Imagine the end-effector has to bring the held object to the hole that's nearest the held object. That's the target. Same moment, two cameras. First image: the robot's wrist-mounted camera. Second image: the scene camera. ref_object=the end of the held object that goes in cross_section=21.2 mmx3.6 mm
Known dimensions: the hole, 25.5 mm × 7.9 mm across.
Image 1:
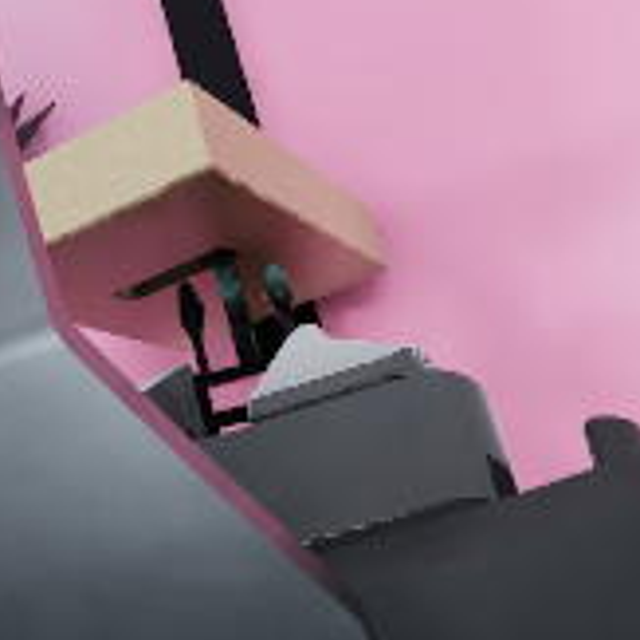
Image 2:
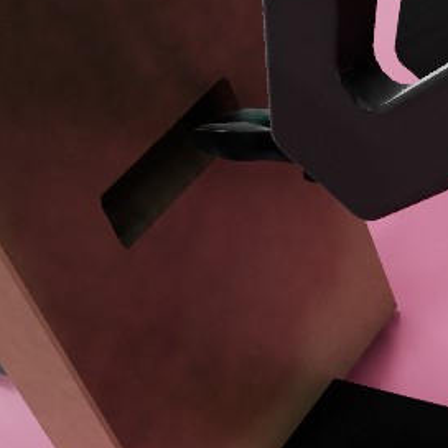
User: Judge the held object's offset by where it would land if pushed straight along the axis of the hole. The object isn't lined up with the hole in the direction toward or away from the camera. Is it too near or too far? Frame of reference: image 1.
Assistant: Too near
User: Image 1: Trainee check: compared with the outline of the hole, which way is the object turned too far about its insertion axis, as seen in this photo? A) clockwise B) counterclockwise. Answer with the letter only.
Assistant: A
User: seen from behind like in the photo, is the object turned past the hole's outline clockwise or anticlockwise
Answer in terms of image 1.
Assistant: clockwise
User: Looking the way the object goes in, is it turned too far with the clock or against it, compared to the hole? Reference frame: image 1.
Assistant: With it
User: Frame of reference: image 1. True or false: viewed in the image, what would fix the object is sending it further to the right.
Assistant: False
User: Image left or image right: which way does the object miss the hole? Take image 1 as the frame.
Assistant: Image right
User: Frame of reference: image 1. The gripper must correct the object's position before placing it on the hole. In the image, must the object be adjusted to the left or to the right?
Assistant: To the left
